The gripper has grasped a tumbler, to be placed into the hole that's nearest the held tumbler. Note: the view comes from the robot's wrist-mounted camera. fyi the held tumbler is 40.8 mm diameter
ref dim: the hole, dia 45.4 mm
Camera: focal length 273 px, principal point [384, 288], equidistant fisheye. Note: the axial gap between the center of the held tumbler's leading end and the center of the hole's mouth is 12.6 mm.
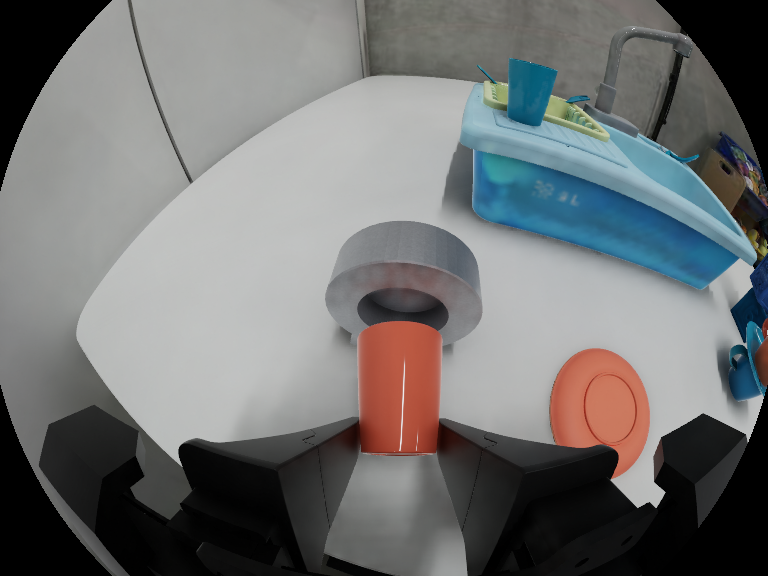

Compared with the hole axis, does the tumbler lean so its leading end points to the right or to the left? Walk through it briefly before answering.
Leading end at [399, 342]
50 mm back along its center line: [398, 447]
If it were straight, that would be at [386, 446]
The difference has a component of 12.1 px to the right
At about 2.43 px/mm, that's 12.1 / 2.43 = 5.0 mm
Its back end leans asin(5.0 / 50) = 6° that way, so its leading end points to the left
So: left

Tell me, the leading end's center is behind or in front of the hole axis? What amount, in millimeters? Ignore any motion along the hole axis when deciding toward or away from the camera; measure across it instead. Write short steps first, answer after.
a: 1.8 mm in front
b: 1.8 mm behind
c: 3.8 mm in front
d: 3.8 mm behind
Leading end at [399, 342], hole at [402, 315]
Gap along the axis ≈ 12.6 mm
Pushed straight in, it lands at [402, 319]
Its miss has a component of 3.9 px away from the viewer
Scale that way ≈ 1.04 px/mm
Offset = 3.9 / 1.04 = 3.8 mm
So: d

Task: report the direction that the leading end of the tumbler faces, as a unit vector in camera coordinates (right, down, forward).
[0.03, -0.79, 0.61]
